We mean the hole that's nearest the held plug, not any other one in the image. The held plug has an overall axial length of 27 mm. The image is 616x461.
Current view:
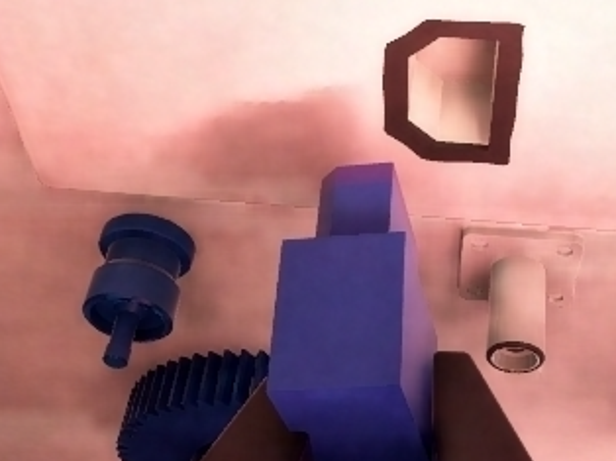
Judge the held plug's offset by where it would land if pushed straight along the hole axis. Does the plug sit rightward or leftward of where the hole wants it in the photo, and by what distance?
Leftward, 7.4 mm
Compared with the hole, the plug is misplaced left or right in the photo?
Left
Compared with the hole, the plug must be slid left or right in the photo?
Right
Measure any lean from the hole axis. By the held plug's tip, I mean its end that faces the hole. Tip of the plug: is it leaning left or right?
Left.
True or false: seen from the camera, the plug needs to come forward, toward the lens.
True
